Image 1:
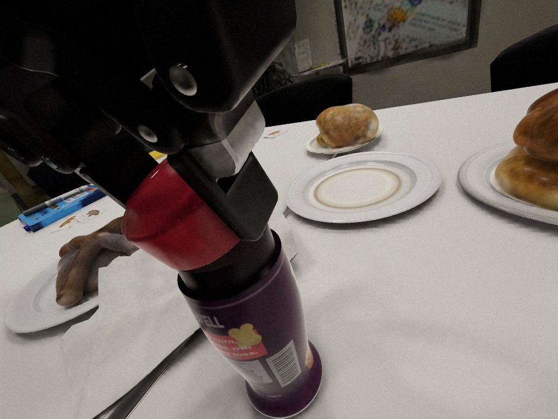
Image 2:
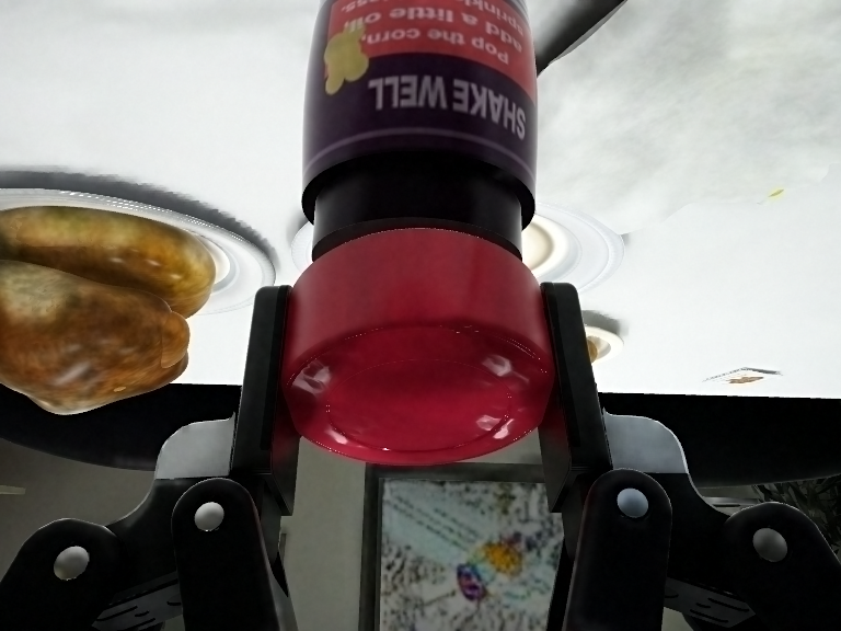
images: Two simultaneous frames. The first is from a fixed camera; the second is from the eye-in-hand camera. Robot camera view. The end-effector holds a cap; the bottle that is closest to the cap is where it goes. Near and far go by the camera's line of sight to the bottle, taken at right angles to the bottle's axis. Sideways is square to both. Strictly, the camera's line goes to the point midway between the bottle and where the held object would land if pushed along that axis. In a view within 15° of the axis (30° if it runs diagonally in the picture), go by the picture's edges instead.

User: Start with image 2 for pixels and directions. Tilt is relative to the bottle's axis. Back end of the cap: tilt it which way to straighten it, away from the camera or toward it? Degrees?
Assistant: Away from the camera, 20°

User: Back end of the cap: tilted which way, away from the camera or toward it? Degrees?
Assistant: Toward the camera, 20°

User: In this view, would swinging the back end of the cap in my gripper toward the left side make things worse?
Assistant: No

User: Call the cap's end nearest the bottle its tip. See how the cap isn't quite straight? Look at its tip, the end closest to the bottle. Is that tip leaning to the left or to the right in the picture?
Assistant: Left

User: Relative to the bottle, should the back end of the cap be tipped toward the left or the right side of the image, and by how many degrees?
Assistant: Toward the left side, 3 degrees
